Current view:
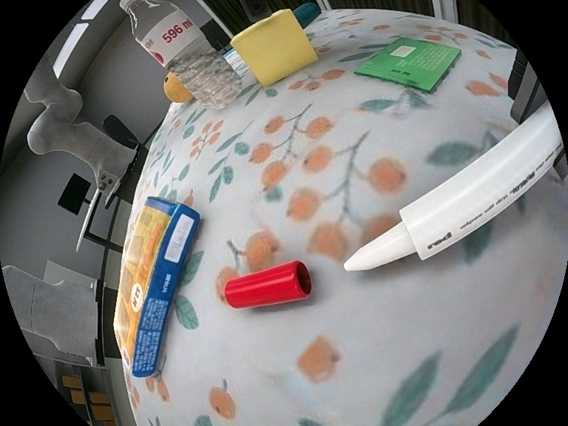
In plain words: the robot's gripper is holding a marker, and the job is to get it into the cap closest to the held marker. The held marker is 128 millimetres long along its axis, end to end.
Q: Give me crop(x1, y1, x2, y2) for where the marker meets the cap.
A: crop(250, 200, 430, 380)
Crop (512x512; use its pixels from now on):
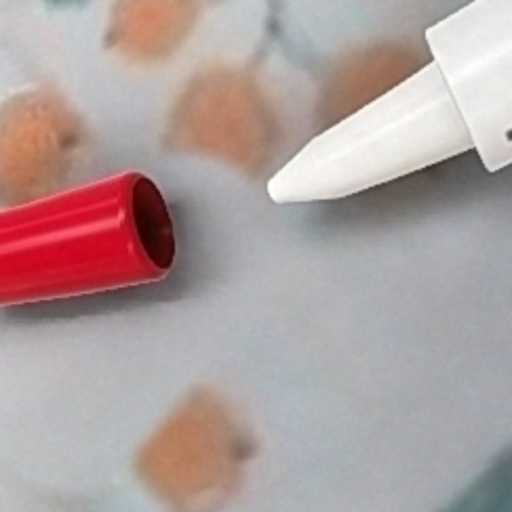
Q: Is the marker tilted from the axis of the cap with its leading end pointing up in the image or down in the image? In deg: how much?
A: Down, 5.2°
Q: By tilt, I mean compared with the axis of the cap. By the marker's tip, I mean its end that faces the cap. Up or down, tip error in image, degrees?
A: Down 5.2°
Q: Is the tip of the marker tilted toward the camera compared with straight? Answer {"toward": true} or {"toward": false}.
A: {"toward": false}
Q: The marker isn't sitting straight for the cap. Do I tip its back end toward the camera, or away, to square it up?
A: Away
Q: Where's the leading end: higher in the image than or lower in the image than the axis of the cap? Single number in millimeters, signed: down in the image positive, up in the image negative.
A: 0.6
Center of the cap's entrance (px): (154,222)
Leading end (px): (272,192)
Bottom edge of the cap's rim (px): (166,268)
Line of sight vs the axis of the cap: 68.8°
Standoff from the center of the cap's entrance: 17.9 mm
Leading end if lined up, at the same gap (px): (275,186)
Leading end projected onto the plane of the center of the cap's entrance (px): (147,228)
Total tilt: 15.9°
